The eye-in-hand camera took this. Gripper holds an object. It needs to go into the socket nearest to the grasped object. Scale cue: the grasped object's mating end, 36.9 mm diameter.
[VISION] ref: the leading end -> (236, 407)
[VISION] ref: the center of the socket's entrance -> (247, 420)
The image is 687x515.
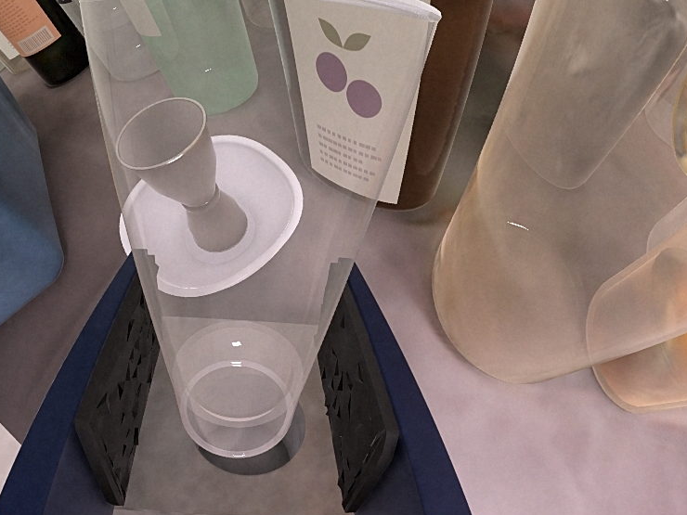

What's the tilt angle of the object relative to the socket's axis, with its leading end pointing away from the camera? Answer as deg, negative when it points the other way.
+1
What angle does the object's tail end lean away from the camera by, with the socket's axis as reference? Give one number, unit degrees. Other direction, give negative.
-1
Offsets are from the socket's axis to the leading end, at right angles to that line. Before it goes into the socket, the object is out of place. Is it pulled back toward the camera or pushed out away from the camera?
Pulled back
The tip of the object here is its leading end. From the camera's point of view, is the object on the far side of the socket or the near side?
The near side
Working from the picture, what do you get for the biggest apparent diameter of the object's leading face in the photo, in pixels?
112 px
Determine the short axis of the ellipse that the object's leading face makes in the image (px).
97 px
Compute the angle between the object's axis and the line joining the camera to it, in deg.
30°
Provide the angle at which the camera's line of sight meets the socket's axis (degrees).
29°
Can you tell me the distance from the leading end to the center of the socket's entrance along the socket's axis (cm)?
1.31 cm
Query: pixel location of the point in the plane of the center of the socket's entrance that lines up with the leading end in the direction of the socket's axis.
(235, 427)
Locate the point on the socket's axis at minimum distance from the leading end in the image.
(250, 400)
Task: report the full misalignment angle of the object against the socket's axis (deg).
1°
